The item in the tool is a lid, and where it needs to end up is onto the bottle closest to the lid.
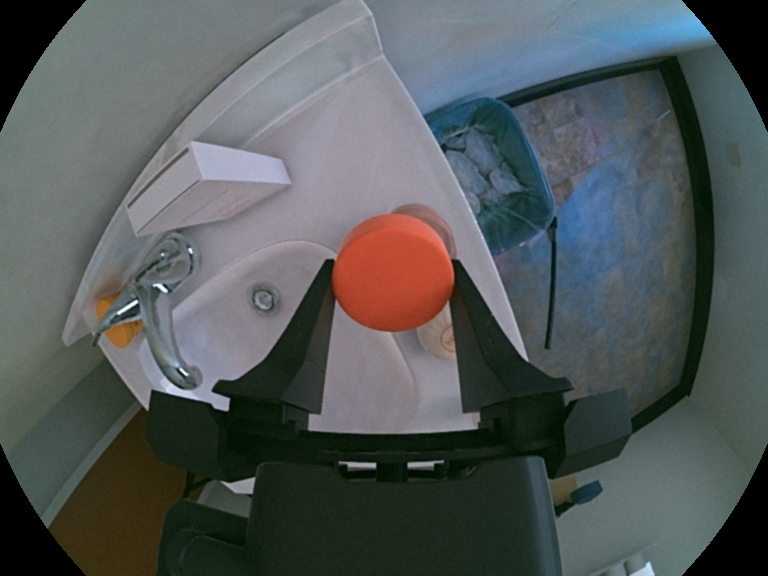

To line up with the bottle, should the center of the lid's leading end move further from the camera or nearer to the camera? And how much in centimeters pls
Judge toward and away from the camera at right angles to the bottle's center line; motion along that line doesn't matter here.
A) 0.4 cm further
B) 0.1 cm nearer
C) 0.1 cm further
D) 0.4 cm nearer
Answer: C
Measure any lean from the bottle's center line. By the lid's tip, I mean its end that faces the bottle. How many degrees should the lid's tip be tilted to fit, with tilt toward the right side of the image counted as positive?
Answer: 5°
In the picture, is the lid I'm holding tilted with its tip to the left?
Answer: Yes
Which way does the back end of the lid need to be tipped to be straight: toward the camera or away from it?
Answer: The back end needs to be tipped toward the camera.
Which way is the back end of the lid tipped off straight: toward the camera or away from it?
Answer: The back end is tipped away from the camera.
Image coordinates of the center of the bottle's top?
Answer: (416, 255)
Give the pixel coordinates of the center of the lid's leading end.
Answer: (392, 267)
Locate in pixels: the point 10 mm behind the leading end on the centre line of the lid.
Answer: (392, 277)
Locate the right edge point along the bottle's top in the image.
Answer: (456, 258)
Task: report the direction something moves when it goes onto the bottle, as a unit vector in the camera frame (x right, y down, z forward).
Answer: [0.08, -0.38, 0.92]
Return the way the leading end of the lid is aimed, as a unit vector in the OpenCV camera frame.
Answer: [0.00, -0.53, 0.84]
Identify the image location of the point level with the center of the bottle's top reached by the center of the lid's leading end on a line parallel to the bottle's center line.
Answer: (395, 252)
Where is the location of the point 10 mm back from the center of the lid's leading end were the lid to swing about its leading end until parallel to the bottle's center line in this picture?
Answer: (391, 274)
